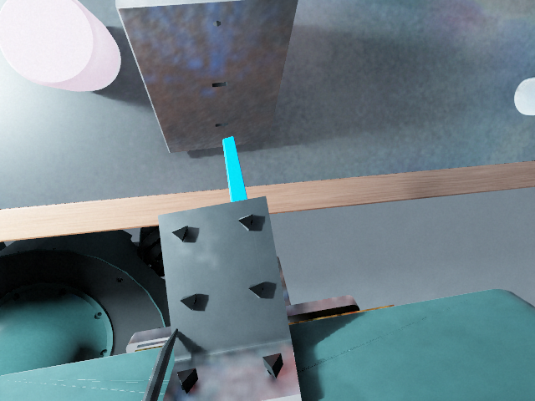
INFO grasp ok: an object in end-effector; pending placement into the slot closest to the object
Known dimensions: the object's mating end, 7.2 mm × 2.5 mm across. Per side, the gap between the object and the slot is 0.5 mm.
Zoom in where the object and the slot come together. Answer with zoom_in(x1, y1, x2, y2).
zoom_in(120, 60, 280, 220)
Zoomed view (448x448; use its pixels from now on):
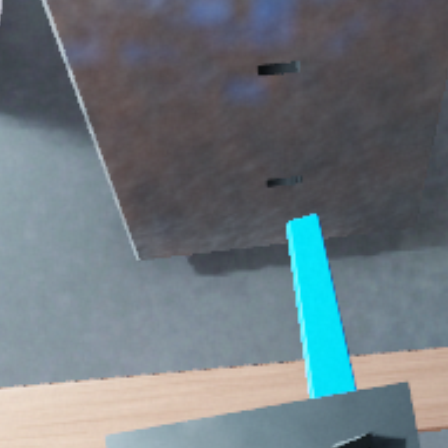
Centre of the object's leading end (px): (302, 217)
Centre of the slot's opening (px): (279, 68)
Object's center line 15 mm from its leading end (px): (315, 293)
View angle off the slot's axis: 56.1°
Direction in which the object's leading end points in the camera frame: [-0.19, -0.97, 0.18]
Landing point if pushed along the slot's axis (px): (280, 79)
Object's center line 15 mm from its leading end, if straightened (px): (313, 291)

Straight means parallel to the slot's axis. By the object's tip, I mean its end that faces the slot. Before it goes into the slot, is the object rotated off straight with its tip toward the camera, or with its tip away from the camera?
It's rotated with its tip toward the camera.

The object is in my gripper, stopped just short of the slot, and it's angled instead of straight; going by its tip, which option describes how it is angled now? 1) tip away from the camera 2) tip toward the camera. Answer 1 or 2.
2

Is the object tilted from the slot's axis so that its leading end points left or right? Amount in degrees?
0.9° left

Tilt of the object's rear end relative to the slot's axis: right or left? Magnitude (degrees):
0.9° right

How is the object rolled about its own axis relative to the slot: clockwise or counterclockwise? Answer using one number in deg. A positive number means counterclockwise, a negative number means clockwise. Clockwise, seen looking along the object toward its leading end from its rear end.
-9.0

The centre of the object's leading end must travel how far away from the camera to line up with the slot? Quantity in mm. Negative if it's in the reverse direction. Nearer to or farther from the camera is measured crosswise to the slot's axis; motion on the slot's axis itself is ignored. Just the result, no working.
-3.7
